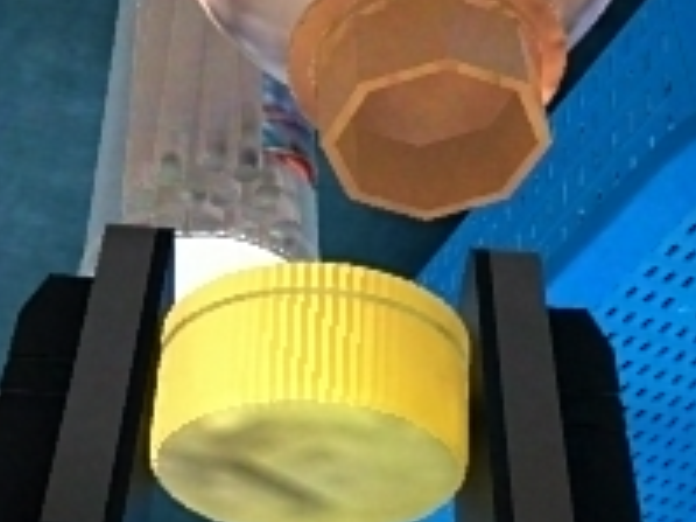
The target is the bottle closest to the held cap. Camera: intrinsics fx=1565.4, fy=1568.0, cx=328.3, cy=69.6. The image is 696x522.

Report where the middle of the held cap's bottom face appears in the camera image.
[315, 345]

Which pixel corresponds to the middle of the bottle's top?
[436, 144]

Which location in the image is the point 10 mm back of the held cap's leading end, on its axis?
[311, 437]

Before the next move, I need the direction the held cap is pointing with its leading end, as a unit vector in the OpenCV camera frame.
[0.03, -0.76, 0.64]

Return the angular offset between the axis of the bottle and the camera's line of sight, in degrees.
47°

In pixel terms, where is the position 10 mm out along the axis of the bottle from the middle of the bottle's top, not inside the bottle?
[446, 214]

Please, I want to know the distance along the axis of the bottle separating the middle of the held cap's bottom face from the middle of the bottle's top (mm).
22.9 mm

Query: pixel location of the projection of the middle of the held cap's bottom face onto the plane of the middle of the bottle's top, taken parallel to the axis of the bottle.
[305, 173]

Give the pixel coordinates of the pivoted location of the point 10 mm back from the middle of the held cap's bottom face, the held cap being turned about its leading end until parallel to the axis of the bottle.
[320, 431]

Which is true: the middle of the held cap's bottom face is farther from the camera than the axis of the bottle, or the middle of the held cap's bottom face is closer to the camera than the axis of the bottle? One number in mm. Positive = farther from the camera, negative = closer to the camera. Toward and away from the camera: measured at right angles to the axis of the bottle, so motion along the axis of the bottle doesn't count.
2.7

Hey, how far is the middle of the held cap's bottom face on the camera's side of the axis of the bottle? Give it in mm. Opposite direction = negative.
-2.7

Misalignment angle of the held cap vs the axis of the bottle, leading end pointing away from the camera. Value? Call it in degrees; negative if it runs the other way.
-6

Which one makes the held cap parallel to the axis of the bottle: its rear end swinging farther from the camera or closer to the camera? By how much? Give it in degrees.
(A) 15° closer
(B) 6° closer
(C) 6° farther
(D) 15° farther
B

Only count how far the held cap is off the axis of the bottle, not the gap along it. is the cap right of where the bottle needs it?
no

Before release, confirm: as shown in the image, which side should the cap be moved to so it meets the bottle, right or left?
Right
